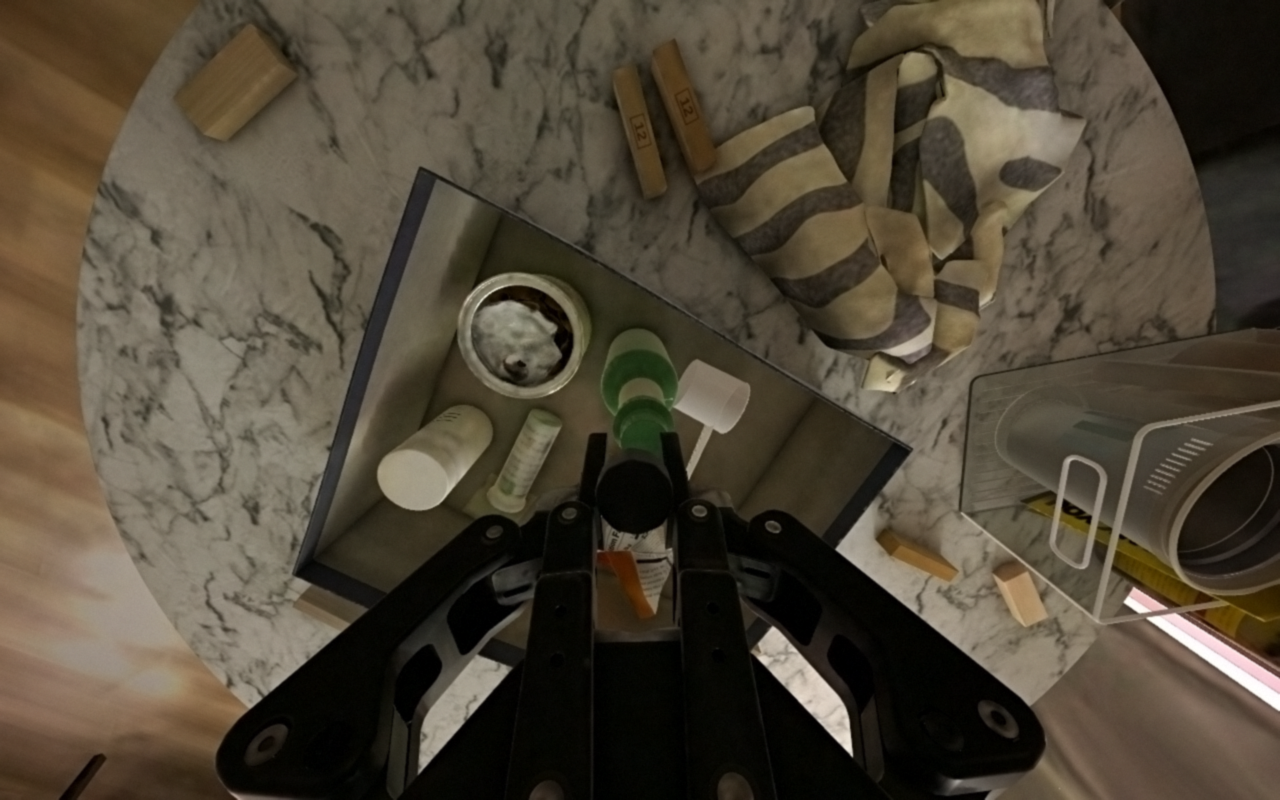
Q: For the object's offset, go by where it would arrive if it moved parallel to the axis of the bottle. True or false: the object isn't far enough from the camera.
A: True

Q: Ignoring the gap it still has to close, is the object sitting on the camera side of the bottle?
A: Yes

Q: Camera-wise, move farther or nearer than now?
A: Farther

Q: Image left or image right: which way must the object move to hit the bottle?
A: Image right

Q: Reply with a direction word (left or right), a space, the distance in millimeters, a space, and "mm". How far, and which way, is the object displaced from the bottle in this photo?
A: left 4.6 mm

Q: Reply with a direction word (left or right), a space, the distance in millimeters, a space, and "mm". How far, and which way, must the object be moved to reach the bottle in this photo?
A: right 4.6 mm

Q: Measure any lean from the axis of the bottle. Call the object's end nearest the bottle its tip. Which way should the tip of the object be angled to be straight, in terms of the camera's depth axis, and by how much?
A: Toward the camera, 10°
